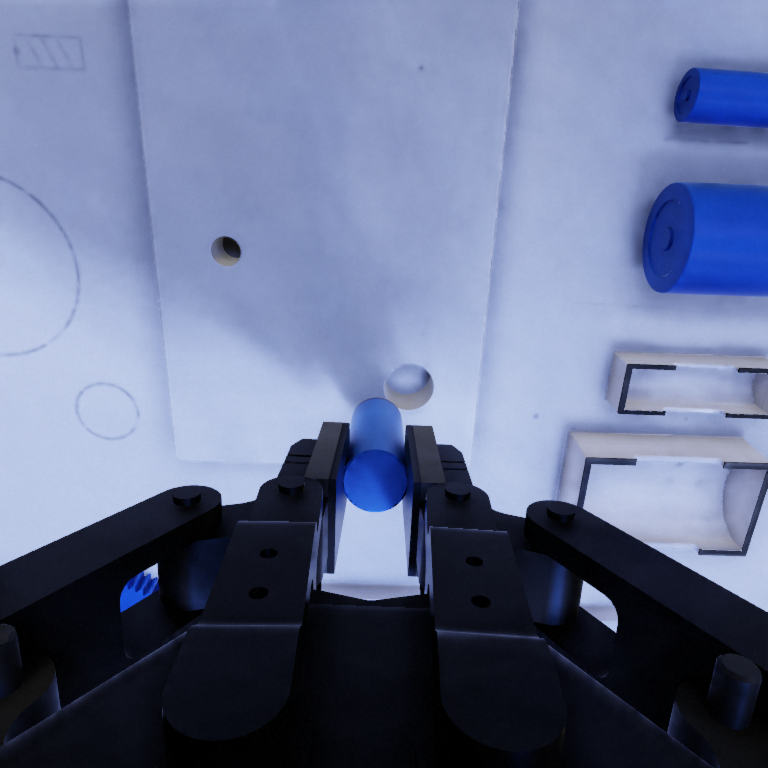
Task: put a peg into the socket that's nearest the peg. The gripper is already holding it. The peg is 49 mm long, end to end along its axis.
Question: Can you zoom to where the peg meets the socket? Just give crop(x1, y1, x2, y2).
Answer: crop(280, 320, 540, 580)
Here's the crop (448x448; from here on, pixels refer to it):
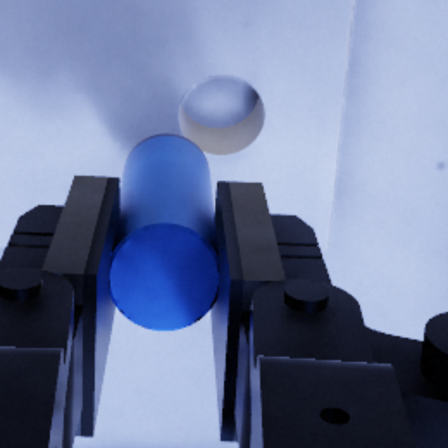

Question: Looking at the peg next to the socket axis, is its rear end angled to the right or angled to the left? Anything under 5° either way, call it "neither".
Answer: neither

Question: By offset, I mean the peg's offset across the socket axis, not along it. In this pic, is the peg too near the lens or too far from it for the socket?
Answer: Too far

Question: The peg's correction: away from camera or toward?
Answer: Toward the camera.

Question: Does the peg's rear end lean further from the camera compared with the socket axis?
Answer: no

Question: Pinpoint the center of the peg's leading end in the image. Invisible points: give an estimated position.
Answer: (166, 174)

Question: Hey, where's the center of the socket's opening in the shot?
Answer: (221, 116)

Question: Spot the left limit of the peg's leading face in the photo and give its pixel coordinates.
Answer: (123, 176)

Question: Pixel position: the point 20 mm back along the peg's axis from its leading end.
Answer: (165, 210)

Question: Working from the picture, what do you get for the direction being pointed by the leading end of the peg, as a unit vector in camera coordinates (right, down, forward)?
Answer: [0.00, -0.24, 0.97]

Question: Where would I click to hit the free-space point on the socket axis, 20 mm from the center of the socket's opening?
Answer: (226, 158)

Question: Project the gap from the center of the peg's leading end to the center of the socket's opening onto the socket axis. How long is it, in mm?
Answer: 15.5 mm

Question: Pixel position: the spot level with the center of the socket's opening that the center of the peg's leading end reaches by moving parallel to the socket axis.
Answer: (167, 141)

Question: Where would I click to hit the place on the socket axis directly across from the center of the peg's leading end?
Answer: (224, 148)
